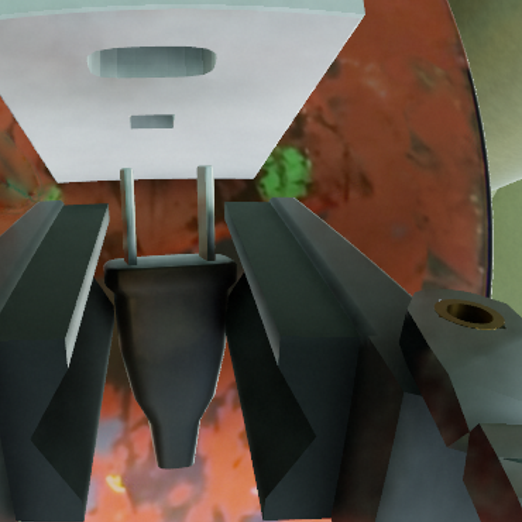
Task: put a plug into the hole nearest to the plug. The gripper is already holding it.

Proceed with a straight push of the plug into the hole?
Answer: No. Tilt the plug's rear end 15 degrees toward the camera, pivoting on its leading end. Move the plug 1.8 mm left and 4.4 mm away from the camera. Then guide it straight in.
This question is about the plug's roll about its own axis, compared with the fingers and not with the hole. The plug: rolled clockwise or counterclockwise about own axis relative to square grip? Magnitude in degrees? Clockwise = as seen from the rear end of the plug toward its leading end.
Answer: clockwise, 10 degrees
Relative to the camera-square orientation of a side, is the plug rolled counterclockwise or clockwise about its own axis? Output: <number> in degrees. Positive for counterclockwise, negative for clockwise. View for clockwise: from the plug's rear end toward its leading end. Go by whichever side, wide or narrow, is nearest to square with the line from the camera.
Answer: -11
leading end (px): [165, 166]
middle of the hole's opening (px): [151, 62]
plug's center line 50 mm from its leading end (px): [174, 443]
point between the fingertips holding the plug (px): [168, 266]
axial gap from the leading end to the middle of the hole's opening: 21.0 mm
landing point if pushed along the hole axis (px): [161, 52]
